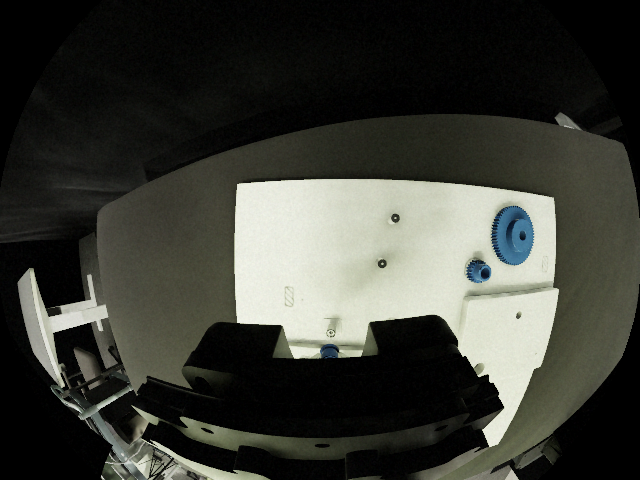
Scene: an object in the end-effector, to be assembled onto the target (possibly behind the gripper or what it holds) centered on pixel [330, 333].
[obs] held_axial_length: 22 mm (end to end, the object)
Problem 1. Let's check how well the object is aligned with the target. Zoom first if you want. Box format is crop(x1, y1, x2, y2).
crop(280, 290, 380, 390)
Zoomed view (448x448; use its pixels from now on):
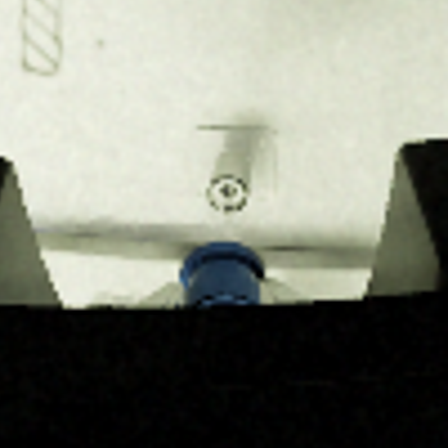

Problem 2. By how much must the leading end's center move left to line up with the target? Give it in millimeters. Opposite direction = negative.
2.1

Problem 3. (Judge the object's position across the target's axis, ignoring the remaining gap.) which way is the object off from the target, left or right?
right

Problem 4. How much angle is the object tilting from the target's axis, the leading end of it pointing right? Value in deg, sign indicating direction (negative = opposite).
-8

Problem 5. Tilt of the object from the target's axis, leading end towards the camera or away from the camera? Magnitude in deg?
Hard to tell from this view: probably between 20° towards and 9° away. I'd look again from closer, or from another side.
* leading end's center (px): (222, 273)
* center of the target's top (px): (227, 195)
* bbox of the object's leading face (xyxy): [179, 239, 266, 305]
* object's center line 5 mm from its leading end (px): (223, 290)
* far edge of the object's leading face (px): (214, 306)
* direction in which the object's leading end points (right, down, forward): [0.02, -0.13, 0.99]
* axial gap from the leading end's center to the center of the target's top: 33.5 mm
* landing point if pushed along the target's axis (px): (238, 196)
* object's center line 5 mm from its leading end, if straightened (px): (219, 287)
